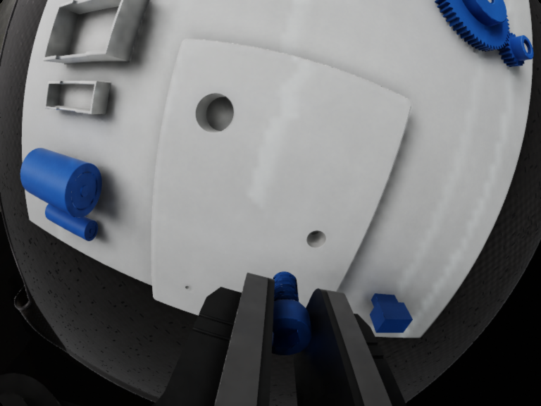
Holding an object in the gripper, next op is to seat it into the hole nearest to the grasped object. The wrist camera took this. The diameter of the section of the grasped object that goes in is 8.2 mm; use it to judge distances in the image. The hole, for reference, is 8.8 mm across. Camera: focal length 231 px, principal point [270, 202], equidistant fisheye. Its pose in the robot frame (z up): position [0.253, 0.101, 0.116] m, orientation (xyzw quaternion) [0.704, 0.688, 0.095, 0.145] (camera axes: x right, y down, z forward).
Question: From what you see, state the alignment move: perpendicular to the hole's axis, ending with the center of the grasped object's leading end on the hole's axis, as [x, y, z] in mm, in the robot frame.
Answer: [2.2, 14.6, 0.0]
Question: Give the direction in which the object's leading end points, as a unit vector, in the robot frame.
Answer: [0.17, -0.02, -0.99]
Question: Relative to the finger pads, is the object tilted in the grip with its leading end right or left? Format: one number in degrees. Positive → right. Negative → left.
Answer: 3
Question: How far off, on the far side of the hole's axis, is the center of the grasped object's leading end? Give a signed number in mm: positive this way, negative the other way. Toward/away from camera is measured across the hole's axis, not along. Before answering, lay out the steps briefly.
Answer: Leading end at [284, 281], hole at [316, 239]
Gap along the axis ≈ 33.7 mm
Pushed straight in, it lands at [285, 235]
Its miss has a component of 7.4 px toward the camera
Scale that way ≈ 1.88 px/mm
Offset = 7.4 / 1.88 = 3.9 mm
Answer: -3.9
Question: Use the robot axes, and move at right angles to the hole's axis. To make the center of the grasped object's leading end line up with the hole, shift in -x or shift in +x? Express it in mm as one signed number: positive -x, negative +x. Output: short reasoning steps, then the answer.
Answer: Move right ≈ 14.2 mm, along [-0.12, 0.99, 0.00]
Move away from the camera ≈ 3.9 mm, along [0.99, 0.12, 0.00]
x: 14.2 × -0.12 + 3.9 × 0.99 = 2.2 mm
Answer: -2.2
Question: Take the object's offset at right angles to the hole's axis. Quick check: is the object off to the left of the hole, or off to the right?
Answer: It's off to the left.
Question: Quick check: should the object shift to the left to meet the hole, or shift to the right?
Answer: It should shift to the right.
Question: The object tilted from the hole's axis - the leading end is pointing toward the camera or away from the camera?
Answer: Away
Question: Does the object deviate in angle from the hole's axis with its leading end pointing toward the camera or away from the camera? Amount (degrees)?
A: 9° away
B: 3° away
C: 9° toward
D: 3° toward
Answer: A
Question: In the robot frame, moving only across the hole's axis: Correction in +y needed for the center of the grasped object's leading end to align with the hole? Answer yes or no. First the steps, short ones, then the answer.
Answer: Move right ≈ 14.2 mm, along [-0.12, 0.99, 0.00]
Move away from the camera ≈ 3.9 mm, along [0.99, 0.12, 0.00]
y: 14.2 × 0.99 + 3.9 × 0.12 = 14.5 mm
Answer: Yes
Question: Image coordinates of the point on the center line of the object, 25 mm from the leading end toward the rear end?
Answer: [284, 329]
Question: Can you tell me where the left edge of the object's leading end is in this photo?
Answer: [272, 282]
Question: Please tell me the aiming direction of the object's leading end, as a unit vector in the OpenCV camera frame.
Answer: [0.05, -0.17, 0.98]
